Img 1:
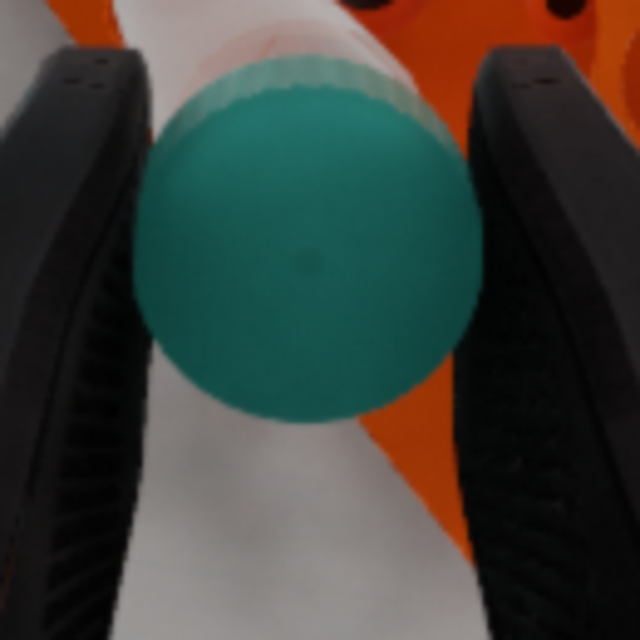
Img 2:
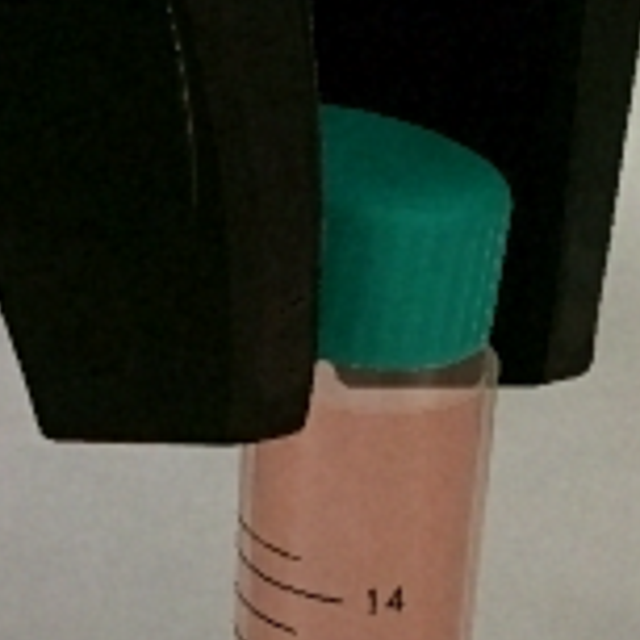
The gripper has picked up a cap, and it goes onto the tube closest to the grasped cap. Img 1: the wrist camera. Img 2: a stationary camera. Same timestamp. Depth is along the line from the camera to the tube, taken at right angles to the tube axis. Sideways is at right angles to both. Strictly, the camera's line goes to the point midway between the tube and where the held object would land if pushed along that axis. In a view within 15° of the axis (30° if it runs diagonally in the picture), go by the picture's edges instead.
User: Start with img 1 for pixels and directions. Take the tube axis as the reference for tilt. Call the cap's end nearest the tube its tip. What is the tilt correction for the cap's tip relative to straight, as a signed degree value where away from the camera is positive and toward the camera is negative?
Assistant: -6°
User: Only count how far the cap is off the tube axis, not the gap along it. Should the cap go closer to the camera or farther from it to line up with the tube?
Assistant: Closer
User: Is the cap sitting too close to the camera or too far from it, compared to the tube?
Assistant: Too far
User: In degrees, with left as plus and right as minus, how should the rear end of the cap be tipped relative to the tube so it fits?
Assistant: -5°
